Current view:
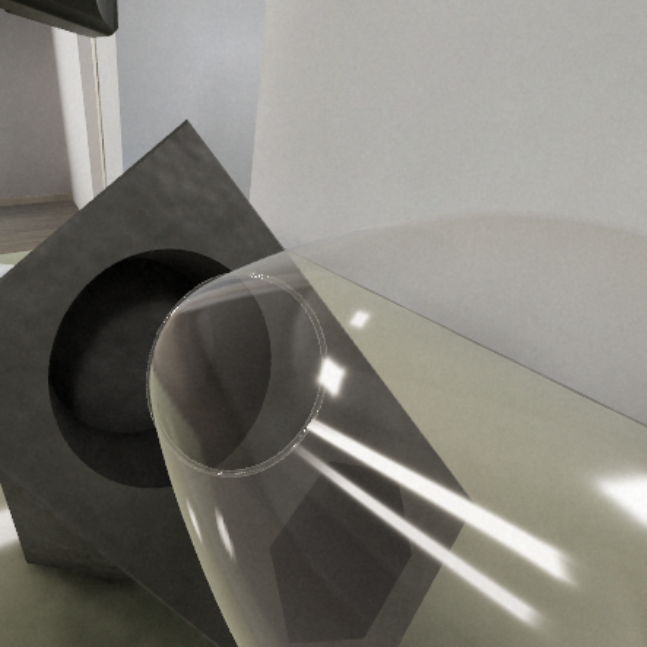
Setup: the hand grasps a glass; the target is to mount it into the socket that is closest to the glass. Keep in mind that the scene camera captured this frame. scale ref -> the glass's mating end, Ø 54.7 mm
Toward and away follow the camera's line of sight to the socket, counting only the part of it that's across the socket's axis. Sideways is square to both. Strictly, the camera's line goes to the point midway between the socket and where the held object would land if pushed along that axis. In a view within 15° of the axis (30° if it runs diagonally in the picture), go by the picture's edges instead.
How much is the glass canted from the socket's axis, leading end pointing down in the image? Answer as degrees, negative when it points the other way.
-1.2
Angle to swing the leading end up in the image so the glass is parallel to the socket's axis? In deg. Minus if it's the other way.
-1.2
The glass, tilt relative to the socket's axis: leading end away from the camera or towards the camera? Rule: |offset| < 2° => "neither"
neither
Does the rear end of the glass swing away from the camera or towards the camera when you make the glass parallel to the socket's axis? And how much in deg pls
Away, 1.3°
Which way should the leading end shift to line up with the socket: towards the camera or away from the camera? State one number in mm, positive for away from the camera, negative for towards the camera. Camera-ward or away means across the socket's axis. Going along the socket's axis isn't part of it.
-11.9
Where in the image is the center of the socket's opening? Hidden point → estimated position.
(172, 367)
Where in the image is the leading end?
(242, 372)
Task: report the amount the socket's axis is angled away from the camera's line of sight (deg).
25.6°
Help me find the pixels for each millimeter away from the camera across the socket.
3.9
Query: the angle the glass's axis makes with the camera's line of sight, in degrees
34.4°
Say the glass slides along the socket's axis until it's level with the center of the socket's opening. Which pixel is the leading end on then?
(222, 363)
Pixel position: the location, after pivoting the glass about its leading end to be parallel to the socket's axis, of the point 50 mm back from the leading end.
(557, 510)
